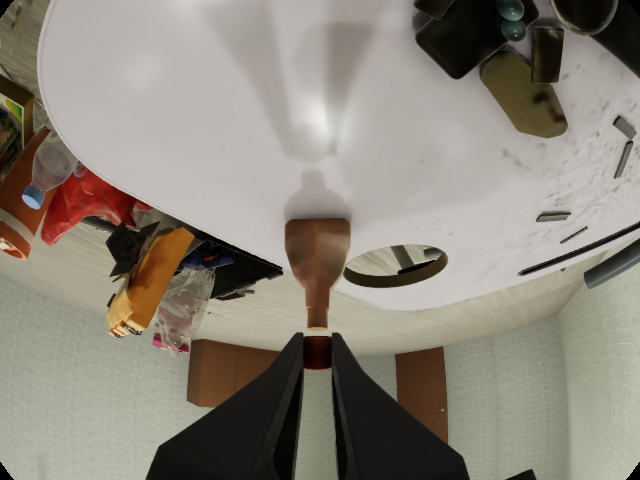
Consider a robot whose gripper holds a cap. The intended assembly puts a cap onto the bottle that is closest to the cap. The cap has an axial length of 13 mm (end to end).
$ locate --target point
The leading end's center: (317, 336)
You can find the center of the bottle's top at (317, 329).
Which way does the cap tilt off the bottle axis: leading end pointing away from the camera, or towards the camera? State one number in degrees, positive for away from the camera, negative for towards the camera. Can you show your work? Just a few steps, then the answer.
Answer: If it were straight, the cap would be seen about 81° from end-on
It's seen about 93° from end-on
Its tail end leans 93 - 81 = 12° away from the camera, so its leading end points towards the camera
So: -12
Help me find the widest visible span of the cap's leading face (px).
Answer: 31 px
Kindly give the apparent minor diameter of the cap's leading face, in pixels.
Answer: 1 px
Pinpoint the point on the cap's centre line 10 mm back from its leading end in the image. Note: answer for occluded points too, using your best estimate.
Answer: (317, 360)
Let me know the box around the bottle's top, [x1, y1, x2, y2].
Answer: [307, 327, 327, 330]
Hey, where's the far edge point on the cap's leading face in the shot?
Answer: (317, 335)
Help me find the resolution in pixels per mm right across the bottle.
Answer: 2.2
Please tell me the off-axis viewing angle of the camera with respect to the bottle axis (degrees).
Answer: 80 deg
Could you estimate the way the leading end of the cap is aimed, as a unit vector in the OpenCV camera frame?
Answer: [0.00, -0.95, 0.31]
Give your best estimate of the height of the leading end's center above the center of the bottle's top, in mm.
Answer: 4.9 mm
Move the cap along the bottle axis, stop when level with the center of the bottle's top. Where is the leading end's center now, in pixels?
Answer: (317, 324)
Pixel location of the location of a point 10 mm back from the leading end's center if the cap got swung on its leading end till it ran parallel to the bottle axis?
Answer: (317, 360)
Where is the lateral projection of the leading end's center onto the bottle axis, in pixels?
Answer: (317, 339)
